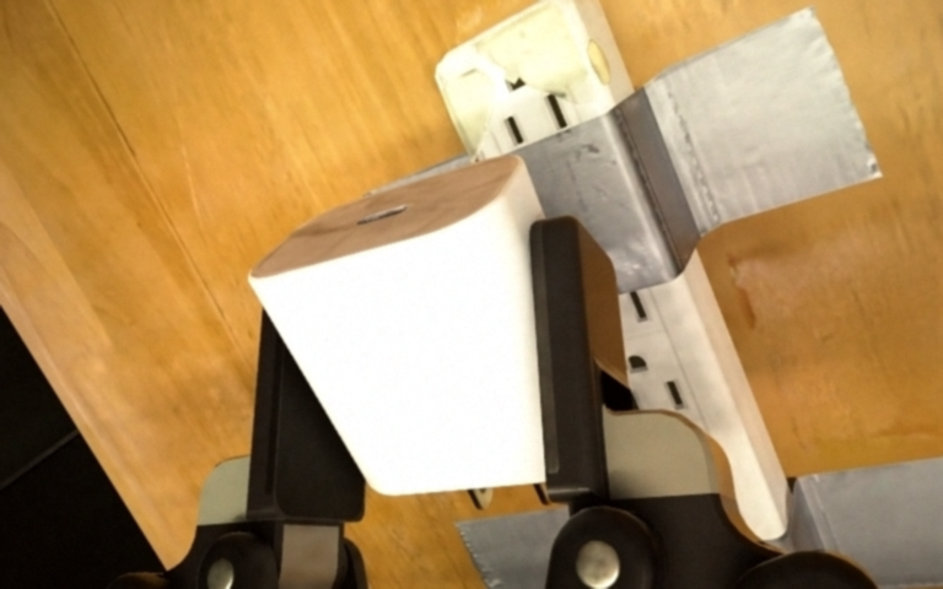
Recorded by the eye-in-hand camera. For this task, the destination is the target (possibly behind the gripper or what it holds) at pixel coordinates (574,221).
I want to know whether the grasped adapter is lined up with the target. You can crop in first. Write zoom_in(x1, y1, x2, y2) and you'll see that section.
zoom_in(170, 0, 740, 570)
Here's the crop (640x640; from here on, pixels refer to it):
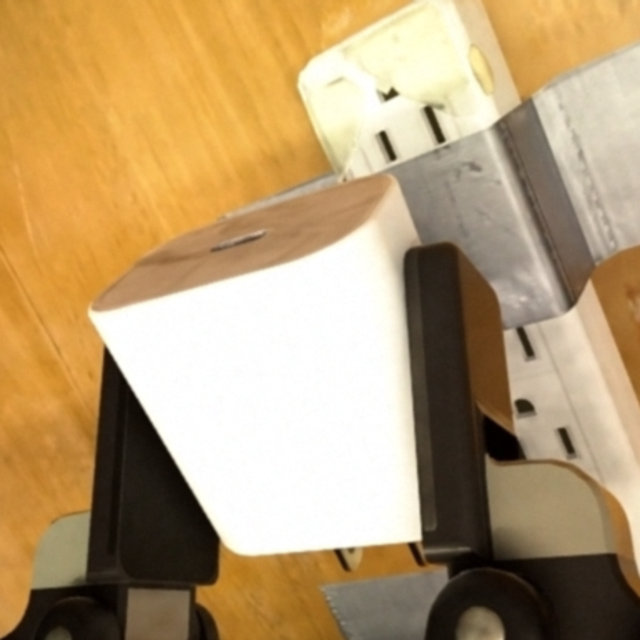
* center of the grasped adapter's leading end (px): [329, 322]
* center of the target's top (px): [454, 248]
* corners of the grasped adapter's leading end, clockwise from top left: [181, 231], [381, 168], [474, 413], [289, 442]
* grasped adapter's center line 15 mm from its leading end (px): [298, 376]
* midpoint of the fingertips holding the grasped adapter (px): [295, 298]
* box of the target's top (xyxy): [346, 121, 568, 355]
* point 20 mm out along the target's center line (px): [428, 274]
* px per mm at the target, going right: 4.1
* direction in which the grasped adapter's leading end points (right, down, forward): [0.28, -0.51, 0.82]
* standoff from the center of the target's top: 72.6 mm
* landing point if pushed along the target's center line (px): [457, 208]
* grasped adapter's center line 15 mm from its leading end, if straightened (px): [285, 362]
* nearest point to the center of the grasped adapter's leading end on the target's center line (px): [329, 378]
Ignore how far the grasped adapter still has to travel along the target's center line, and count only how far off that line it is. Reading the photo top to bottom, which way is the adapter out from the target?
Toward the top
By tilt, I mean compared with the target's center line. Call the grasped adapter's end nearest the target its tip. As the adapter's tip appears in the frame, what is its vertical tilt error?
Tip tilted up
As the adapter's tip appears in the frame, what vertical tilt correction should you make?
Tip tilted down
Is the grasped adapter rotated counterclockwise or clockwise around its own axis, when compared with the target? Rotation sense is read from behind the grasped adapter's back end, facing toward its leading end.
clockwise
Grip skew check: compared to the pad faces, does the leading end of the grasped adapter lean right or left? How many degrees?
0°
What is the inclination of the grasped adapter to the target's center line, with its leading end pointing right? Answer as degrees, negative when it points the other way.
-7
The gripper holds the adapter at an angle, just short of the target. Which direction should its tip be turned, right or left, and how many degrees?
Right, 7 degrees
